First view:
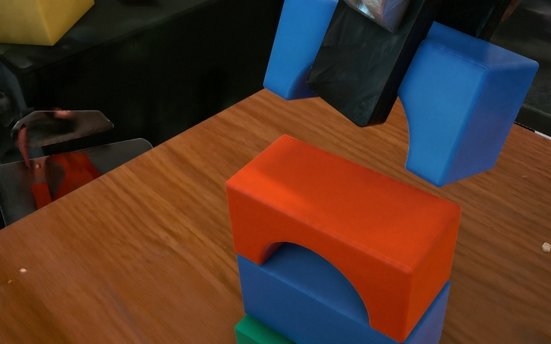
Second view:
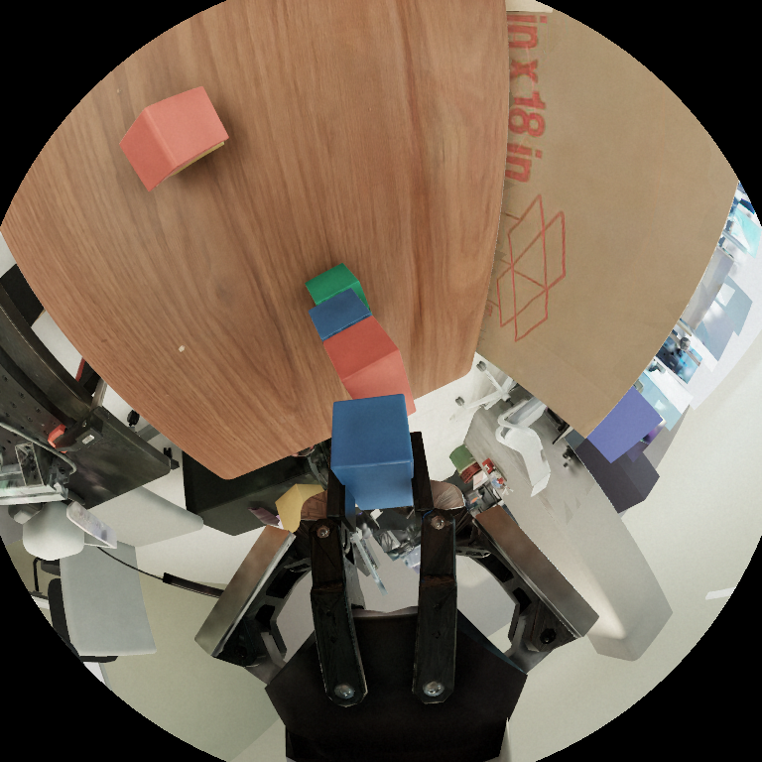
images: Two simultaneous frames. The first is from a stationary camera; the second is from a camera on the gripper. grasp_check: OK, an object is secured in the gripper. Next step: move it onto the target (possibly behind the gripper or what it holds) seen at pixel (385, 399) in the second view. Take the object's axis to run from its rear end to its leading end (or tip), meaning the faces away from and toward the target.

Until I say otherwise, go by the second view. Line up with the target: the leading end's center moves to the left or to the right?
right

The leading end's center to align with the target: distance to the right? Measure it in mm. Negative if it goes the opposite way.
12.2
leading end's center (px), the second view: (377, 433)

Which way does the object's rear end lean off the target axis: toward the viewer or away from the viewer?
toward

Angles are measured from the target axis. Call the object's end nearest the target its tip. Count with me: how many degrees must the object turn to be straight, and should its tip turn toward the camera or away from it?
6 degrees, toward the camera.
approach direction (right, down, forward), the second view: [-0.43, -0.69, 0.58]
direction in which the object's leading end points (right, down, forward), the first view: [-0.24, 0.87, 0.43]
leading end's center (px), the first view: (372, 127)
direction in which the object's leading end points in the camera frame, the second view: [-0.07, -0.76, 0.65]
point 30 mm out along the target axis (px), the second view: (414, 446)

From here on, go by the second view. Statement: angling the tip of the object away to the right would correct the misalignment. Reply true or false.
false
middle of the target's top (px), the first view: (339, 192)
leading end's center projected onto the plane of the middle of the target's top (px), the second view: (363, 408)
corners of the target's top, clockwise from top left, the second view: (340, 381), (400, 349), (417, 411), (375, 435)

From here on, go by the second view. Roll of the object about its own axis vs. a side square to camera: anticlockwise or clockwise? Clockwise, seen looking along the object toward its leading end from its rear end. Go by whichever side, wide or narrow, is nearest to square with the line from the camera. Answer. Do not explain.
anticlockwise
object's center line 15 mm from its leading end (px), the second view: (379, 461)

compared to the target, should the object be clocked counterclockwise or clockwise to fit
counterclockwise

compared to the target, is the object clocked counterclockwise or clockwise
clockwise
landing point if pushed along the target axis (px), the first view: (370, 172)

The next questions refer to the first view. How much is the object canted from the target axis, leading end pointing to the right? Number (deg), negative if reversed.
-15

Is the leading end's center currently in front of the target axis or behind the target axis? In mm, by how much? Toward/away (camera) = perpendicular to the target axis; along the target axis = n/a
9.2 mm behind

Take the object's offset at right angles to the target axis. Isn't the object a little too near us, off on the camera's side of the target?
No
